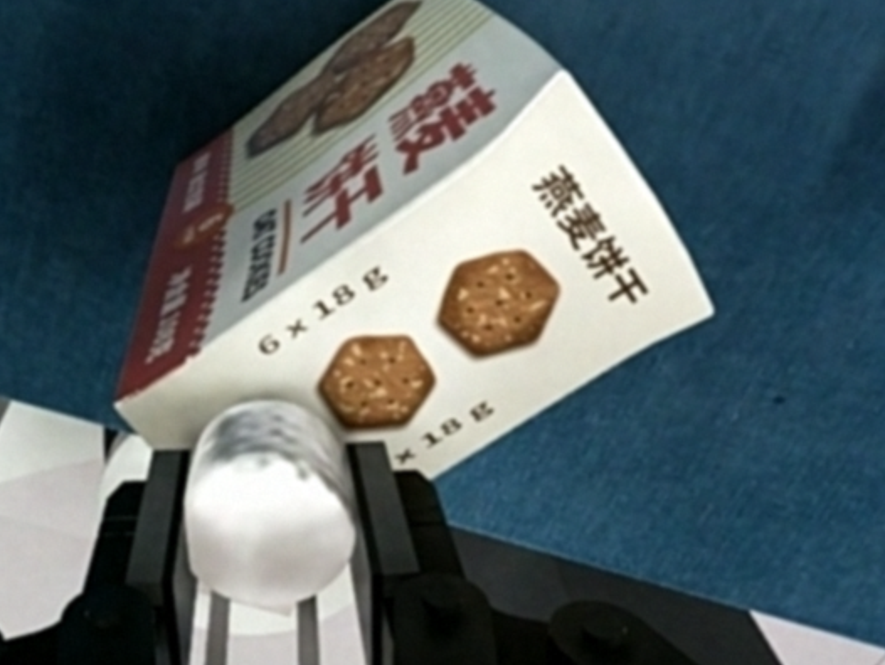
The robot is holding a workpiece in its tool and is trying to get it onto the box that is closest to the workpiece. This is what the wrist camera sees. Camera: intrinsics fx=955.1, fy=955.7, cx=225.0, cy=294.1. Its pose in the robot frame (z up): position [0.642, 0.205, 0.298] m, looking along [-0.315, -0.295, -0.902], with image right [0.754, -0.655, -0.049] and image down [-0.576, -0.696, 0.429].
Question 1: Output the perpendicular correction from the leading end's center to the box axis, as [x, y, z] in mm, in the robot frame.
[14.9, -3.4, 0.0]
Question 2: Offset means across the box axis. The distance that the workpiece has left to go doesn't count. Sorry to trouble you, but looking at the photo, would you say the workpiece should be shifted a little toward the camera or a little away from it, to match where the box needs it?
toward
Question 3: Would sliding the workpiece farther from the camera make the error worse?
Yes
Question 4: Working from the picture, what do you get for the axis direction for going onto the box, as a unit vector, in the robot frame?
[0.00, 0.00, -1.00]
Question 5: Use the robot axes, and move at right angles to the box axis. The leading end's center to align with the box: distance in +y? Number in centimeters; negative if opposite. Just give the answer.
-0.34
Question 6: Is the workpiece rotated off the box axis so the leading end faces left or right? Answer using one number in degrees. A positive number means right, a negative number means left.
1
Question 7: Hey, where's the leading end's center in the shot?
[268, 460]
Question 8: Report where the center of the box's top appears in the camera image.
[344, 406]
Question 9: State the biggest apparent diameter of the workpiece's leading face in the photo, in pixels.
145 px
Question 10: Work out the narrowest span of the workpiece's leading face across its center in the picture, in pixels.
120 px
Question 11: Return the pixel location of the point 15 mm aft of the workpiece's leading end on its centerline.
[265, 514]
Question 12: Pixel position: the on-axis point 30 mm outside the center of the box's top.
[357, 513]
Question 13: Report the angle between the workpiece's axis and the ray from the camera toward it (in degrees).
35°
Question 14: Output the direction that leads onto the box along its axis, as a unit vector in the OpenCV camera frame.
[0.05, -0.43, 0.90]
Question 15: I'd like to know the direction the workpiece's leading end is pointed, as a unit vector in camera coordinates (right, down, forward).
[0.06, -0.43, 0.90]
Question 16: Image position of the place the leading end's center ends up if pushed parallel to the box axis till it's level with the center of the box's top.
[268, 438]
